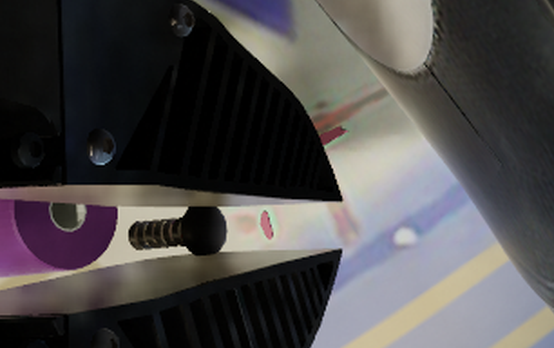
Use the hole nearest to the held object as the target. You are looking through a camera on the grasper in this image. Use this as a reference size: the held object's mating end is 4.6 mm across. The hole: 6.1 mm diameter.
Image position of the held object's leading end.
x=128, y=236

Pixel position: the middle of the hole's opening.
x=68, y=210

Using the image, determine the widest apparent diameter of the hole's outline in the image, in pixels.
39

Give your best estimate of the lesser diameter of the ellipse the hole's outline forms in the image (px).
33

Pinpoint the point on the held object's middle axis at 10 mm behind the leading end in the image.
x=182, y=231

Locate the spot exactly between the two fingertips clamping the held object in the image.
x=256, y=228

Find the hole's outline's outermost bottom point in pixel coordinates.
x=70, y=229

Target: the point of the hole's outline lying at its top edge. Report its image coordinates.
x=65, y=191

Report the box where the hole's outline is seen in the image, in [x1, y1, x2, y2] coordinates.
[50, 191, 84, 229]

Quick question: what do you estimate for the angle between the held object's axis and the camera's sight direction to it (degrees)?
47

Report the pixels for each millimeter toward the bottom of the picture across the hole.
6.3

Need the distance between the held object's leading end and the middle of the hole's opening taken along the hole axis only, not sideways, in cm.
1.2

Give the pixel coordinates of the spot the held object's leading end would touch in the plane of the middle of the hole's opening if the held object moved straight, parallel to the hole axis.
x=70, y=243

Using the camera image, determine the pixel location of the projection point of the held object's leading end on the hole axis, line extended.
x=126, y=202

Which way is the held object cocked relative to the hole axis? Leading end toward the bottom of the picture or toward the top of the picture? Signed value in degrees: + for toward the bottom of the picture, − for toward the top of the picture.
-1

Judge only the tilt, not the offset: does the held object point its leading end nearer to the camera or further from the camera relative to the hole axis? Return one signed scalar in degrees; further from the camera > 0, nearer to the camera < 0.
-4

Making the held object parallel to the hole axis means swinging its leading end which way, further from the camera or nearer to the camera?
Further

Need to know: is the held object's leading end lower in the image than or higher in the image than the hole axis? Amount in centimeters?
0.5 cm lower
